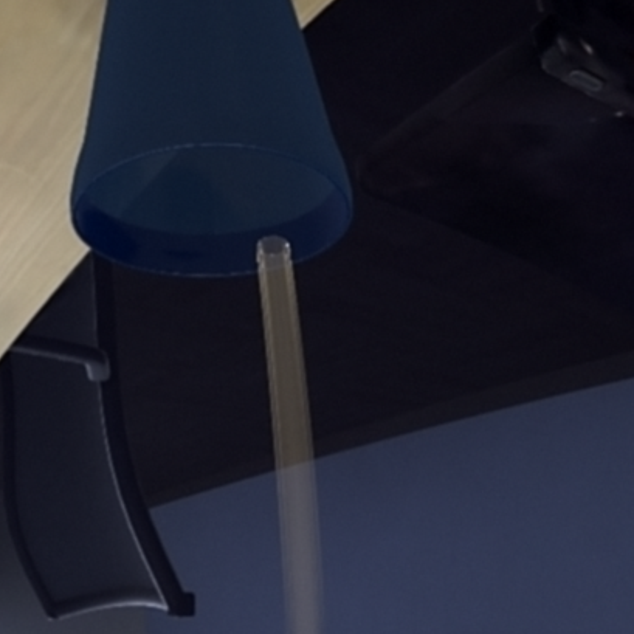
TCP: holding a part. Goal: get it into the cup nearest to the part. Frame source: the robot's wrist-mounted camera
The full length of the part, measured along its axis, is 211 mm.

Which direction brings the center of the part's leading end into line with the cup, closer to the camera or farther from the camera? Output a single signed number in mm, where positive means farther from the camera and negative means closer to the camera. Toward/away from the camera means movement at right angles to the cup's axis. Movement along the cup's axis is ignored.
2

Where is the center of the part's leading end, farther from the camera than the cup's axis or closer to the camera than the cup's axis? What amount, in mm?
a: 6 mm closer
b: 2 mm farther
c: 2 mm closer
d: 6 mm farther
c

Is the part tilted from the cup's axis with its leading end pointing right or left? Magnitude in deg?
left, 2 degrees

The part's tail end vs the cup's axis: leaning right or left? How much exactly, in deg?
right, 2 degrees

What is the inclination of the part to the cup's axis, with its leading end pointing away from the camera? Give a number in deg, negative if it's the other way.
17

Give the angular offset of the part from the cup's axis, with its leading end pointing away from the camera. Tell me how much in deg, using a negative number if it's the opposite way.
17

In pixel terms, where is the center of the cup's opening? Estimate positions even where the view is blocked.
(211, 220)

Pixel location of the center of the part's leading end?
(272, 246)

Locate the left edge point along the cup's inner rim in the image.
(78, 229)

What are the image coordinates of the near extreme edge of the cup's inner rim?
(201, 147)

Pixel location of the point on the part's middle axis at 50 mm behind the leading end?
(287, 381)

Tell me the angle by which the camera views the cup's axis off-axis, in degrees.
61 degrees

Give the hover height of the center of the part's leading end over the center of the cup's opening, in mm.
11 mm

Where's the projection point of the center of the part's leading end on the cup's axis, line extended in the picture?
(213, 250)

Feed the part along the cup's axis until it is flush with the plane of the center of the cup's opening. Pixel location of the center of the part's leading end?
(270, 215)
